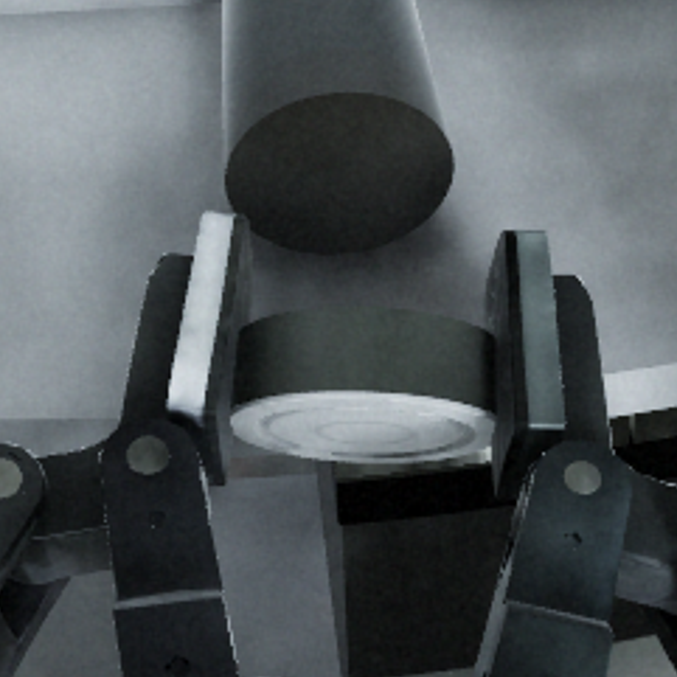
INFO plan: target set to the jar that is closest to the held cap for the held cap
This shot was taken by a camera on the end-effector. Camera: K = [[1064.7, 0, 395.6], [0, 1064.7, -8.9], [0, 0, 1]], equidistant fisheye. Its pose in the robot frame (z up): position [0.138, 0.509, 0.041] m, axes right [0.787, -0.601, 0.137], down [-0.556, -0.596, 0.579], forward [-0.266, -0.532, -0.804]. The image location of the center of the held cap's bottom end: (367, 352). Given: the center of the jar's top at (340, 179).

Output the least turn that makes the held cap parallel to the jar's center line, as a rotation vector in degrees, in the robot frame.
[-8, 17, 0]
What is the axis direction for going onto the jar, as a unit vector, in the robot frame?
[0.00, 0.00, -1.00]
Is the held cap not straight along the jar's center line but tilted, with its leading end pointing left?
no
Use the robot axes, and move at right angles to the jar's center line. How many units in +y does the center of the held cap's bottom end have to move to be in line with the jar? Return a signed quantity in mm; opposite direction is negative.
0.2
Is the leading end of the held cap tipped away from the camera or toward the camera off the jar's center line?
toward
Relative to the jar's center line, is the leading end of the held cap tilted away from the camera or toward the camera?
toward
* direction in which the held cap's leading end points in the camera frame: [0.02, -0.80, 0.61]
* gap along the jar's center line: 37.2 mm
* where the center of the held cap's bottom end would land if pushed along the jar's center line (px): (342, 179)
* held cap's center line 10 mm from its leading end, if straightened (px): (376, 407)
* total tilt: 19°
